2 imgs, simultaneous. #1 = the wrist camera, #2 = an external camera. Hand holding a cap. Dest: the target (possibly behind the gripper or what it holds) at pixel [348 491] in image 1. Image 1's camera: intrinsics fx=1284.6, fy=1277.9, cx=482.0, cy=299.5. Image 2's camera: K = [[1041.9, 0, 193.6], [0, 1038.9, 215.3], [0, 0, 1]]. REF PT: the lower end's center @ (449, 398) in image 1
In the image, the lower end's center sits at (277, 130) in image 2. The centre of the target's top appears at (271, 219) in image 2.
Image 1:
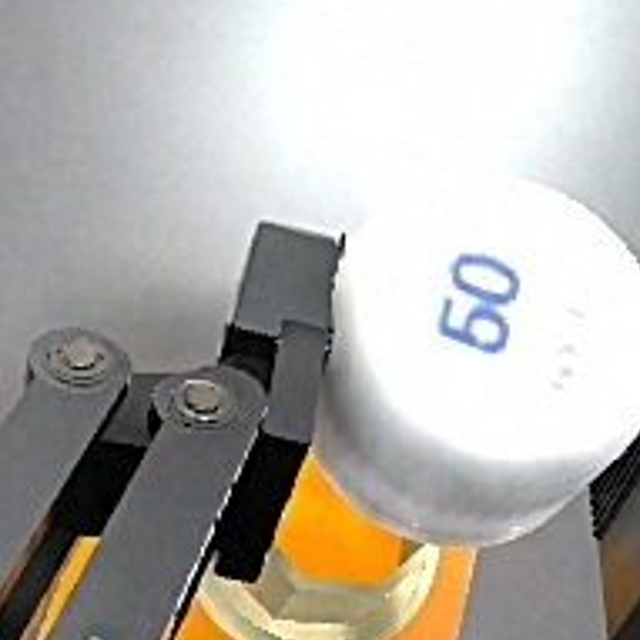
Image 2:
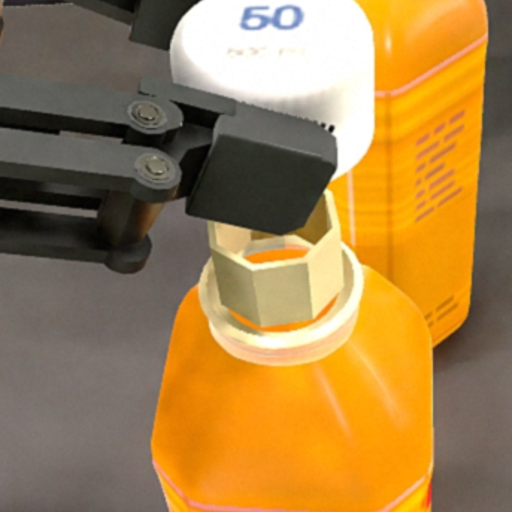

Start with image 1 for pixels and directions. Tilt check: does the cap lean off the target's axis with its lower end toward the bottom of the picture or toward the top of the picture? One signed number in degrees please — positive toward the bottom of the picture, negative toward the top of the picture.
1.4

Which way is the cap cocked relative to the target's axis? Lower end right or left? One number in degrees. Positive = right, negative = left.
0.6

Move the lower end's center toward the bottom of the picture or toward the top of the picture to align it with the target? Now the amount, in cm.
down, 0.27 cm

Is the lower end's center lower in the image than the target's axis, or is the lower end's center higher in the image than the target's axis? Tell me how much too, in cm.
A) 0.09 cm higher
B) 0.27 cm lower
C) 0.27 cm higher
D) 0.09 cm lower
C

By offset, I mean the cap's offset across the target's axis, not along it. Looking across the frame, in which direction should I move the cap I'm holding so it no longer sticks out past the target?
To the left.

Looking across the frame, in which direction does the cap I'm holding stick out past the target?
To the right.
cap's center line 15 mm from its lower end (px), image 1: (492, 339)
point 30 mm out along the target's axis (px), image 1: (413, 404)
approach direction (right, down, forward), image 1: [-0.30, 0.42, 0.86]
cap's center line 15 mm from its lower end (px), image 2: (271, 58)
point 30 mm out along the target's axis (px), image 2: (256, 98)
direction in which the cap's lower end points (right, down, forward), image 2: [0.12, 0.71, 0.70]
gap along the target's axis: 2.62 cm
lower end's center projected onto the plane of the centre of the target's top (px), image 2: (289, 235)
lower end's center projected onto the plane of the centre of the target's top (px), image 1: (388, 473)

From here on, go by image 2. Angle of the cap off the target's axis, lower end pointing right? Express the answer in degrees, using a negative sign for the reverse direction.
-1.4
